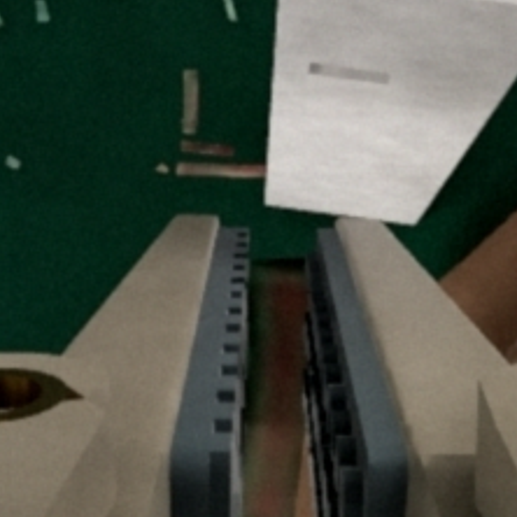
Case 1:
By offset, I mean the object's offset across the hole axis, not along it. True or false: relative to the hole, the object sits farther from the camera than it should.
True

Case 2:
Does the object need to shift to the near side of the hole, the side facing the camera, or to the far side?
near

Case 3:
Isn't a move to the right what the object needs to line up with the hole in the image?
Yes
